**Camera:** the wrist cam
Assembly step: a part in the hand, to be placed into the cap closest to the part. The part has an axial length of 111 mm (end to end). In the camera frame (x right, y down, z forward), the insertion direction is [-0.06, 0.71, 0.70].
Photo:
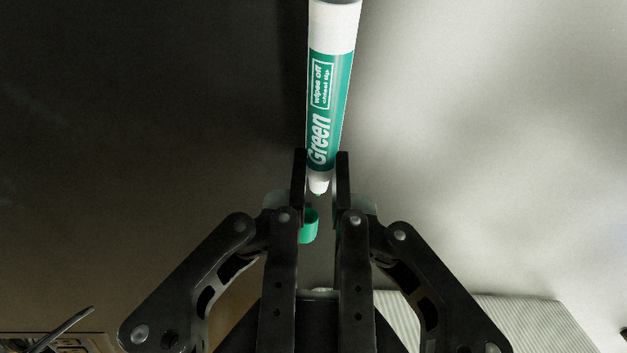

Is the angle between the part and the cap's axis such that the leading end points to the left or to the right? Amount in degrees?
right, 1 deg
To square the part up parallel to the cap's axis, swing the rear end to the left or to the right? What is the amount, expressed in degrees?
right, 1 deg
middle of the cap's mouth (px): (307, 215)
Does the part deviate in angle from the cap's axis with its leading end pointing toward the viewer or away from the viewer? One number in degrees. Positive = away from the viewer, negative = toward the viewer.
4
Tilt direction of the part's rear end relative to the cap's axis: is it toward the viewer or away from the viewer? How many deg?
toward, 4 deg
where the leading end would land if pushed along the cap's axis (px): (314, 219)
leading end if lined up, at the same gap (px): (309, 189)
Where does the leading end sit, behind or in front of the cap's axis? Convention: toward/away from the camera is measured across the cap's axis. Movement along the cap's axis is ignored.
in front
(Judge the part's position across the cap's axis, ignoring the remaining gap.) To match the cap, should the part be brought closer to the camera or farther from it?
Farther
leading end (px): (317, 194)
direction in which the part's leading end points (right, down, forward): [-0.05, 0.67, 0.74]
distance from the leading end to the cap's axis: 6 mm
